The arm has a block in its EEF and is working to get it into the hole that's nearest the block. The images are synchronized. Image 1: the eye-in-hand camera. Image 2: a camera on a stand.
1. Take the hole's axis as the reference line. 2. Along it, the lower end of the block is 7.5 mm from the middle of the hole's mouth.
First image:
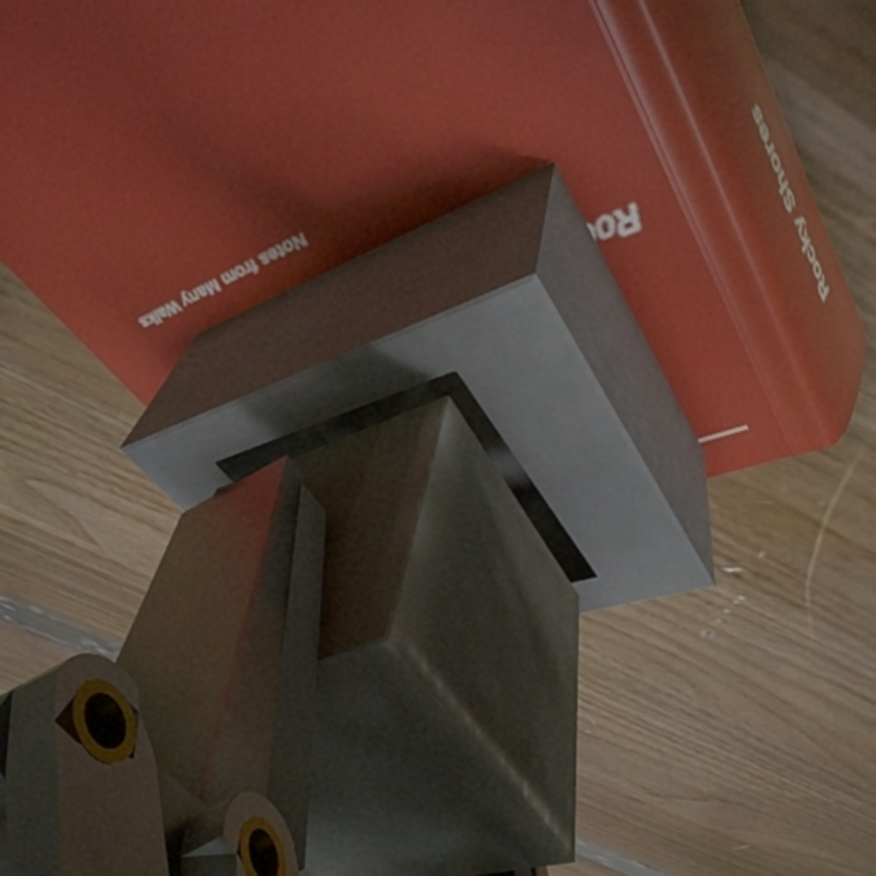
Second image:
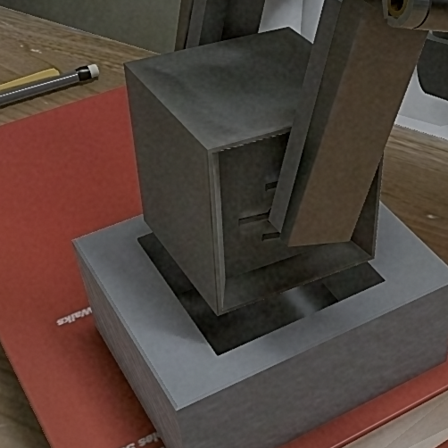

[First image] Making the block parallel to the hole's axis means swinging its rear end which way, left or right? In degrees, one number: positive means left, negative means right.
0
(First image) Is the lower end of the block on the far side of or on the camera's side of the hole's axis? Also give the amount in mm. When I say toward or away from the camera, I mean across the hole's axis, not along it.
camera's side, 1 mm
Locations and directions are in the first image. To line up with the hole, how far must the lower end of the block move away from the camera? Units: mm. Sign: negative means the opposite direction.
1
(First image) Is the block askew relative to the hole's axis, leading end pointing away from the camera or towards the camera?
away
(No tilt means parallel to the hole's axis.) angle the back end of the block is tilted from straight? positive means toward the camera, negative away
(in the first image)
+6°
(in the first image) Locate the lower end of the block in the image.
[399, 543]
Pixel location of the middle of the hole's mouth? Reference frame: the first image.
[407, 520]
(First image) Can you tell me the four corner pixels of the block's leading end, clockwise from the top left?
[216, 488], [448, 393], [580, 597], [363, 656]
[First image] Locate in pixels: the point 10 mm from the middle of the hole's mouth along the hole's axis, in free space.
[397, 556]
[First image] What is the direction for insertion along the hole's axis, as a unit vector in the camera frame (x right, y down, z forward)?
[0.17, -0.66, 0.73]
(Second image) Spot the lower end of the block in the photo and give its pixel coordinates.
[256, 238]
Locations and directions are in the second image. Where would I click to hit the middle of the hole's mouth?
[257, 259]
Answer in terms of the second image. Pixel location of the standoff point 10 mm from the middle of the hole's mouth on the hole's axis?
[255, 235]
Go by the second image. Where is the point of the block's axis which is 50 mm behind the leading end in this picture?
[252, 93]
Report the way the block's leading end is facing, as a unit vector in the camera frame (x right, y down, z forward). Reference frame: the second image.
[-0.02, 0.76, 0.65]
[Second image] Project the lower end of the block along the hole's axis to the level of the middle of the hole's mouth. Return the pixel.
[257, 256]
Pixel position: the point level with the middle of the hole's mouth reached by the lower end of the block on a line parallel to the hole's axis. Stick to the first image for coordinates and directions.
[407, 515]
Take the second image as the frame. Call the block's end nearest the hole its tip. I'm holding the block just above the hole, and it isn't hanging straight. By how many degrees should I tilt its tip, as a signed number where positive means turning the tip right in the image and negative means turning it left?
2°
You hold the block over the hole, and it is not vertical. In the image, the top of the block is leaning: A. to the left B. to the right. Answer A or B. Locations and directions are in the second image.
B
